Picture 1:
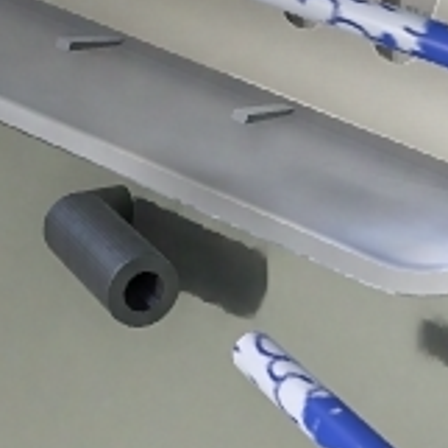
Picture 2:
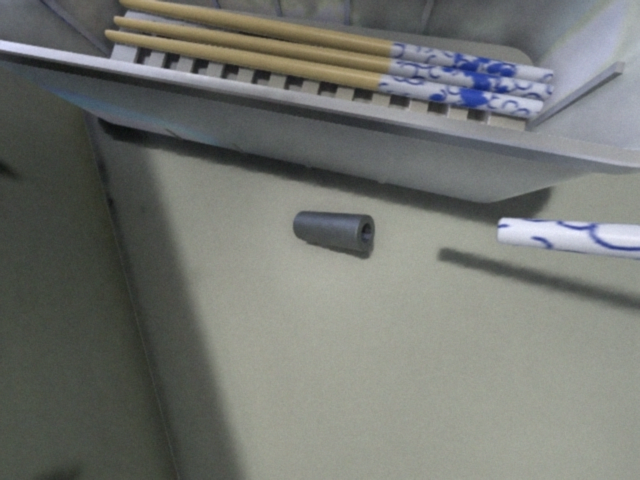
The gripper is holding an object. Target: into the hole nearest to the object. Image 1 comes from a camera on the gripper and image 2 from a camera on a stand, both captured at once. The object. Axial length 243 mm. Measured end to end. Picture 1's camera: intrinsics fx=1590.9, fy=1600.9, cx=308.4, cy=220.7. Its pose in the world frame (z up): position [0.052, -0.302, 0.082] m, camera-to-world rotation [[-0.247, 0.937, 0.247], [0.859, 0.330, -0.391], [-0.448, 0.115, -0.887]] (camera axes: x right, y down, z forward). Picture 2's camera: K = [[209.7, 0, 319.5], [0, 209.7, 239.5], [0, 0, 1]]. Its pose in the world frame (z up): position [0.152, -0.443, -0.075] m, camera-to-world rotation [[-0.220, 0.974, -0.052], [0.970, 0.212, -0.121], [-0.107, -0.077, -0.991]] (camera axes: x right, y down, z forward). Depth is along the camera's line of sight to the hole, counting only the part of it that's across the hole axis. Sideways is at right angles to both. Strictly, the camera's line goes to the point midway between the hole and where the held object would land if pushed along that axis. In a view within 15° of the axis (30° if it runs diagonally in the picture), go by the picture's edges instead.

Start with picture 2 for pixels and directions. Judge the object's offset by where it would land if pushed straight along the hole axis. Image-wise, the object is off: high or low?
High
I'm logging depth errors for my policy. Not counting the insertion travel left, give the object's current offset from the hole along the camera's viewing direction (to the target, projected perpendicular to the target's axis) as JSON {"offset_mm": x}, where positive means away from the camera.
{"offset_mm": 2.6}
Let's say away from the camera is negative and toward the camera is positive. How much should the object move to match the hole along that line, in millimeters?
+2.6 mm
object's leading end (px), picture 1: [250, 349]
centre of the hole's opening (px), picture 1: [143, 291]
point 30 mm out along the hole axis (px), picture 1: [213, 360]
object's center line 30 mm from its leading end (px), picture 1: [342, 434]
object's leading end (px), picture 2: [496, 230]
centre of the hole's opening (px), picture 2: [366, 233]
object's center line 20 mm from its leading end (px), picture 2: [619, 240]
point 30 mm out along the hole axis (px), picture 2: [458, 244]
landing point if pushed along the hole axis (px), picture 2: [371, 220]
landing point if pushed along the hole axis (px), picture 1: [158, 263]
